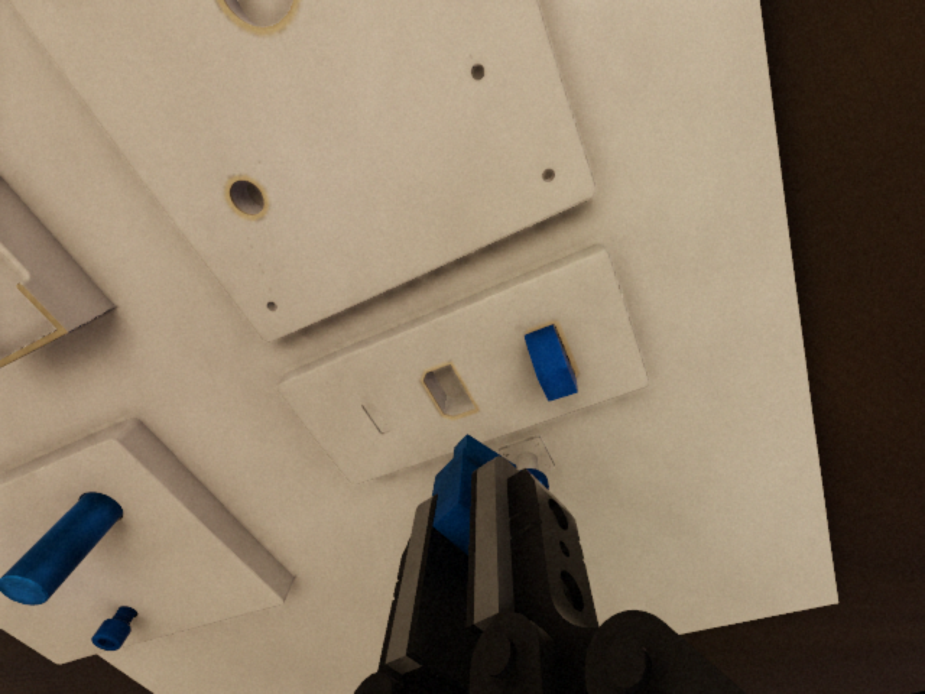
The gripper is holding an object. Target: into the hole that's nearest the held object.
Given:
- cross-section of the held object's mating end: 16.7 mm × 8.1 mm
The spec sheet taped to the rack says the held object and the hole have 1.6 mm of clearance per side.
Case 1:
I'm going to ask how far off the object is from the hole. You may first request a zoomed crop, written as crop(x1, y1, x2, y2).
crop(370, 340, 570, 540)
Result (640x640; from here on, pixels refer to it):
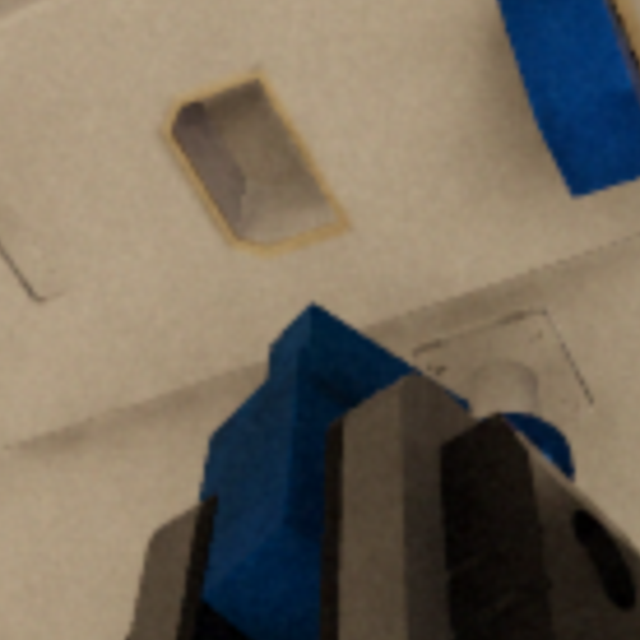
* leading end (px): (363, 380)
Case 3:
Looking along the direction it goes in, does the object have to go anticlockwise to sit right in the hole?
No
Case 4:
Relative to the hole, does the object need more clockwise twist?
Yes.
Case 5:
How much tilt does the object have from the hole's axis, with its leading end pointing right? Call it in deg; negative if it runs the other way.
1
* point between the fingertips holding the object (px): (369, 595)
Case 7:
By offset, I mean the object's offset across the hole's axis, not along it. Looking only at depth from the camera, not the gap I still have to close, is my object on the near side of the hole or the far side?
It's on the near side.
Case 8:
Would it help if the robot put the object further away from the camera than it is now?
Yes
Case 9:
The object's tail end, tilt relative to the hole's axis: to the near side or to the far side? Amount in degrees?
0 degrees
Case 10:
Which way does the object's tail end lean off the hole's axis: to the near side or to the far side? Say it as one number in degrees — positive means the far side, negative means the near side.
0
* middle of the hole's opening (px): (251, 171)
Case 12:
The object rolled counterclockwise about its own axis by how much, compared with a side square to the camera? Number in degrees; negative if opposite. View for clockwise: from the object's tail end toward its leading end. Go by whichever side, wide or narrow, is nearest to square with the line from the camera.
-36
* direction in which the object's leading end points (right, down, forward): [0.07, -0.47, 0.88]
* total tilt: 2 degrees
